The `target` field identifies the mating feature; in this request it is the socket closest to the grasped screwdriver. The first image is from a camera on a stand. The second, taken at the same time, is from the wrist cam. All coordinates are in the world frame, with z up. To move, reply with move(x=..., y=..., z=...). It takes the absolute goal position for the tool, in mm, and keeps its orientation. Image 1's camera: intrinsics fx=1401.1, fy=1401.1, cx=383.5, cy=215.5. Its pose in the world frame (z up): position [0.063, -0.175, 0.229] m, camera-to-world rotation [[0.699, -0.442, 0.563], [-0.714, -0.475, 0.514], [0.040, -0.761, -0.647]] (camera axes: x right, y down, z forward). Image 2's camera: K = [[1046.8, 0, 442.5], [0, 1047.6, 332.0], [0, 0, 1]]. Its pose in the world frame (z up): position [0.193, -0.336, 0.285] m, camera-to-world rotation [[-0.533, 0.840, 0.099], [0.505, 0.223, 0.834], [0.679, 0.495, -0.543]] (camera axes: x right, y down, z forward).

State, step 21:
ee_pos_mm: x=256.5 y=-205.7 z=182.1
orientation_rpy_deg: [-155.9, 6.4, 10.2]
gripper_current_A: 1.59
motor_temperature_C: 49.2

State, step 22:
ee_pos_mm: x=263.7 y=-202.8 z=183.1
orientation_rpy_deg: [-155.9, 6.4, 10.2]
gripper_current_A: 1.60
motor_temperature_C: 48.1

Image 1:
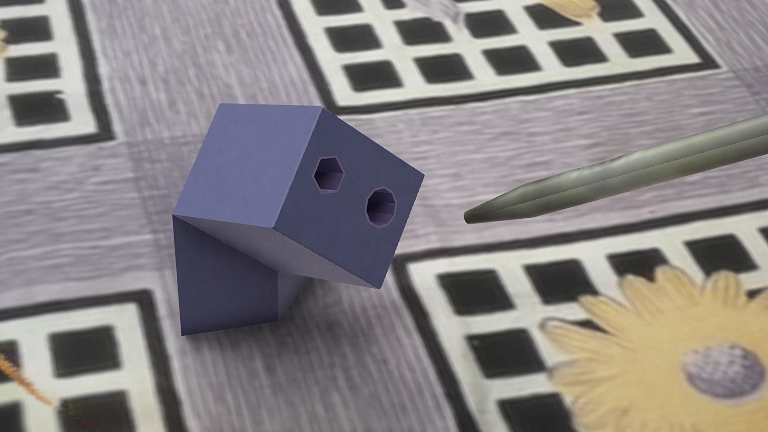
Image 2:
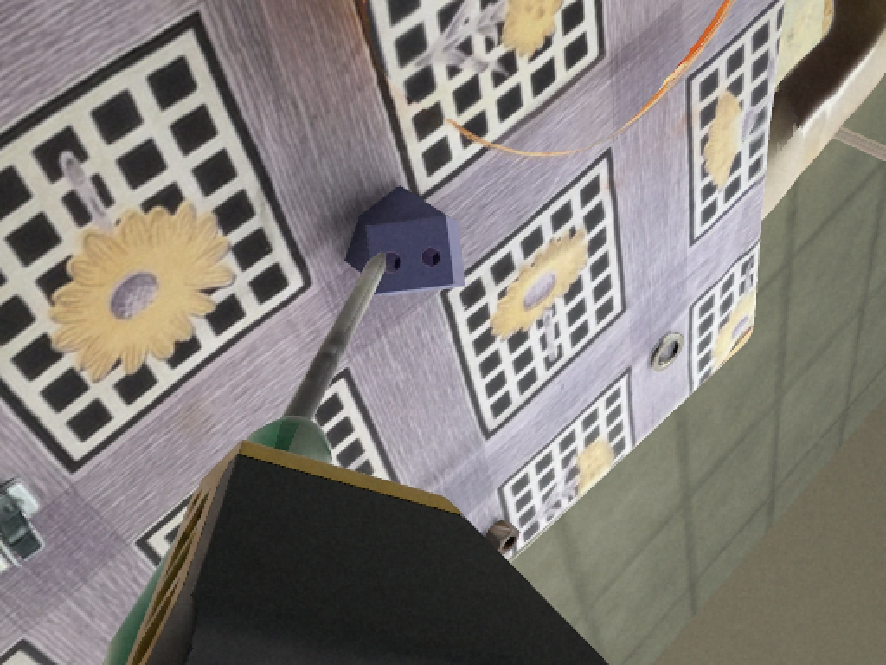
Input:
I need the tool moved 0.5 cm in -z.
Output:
move(x=263.7, y=-202.8, z=178.1)

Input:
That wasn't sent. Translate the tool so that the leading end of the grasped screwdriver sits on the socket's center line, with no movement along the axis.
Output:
move(x=265.9, y=-203.3, z=182.1)
